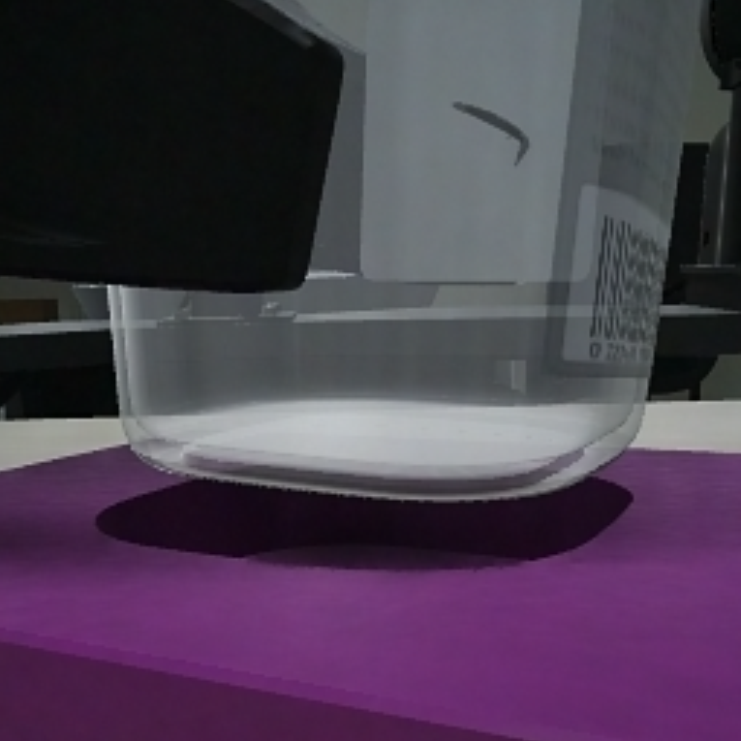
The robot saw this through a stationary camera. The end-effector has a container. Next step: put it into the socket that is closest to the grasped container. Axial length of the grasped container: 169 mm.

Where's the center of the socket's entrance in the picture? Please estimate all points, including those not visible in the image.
[369, 500]
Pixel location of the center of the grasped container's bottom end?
[386, 454]
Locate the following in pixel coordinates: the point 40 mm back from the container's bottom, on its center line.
[394, 122]
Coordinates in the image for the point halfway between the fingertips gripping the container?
[447, 186]
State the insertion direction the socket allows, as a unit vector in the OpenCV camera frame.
[0.03, 0.96, 0.27]
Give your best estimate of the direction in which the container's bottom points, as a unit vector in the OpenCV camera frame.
[-0.01, 0.96, 0.29]
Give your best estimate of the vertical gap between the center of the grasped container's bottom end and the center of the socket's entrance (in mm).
5.5 mm
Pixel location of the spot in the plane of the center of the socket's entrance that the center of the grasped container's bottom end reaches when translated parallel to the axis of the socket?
[387, 494]
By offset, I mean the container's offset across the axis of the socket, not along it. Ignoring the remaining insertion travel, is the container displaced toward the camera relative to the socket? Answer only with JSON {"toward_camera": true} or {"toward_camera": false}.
{"toward_camera": false}
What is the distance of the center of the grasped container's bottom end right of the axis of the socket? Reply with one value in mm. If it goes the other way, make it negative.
2.3
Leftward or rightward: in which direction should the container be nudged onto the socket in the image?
Leftward
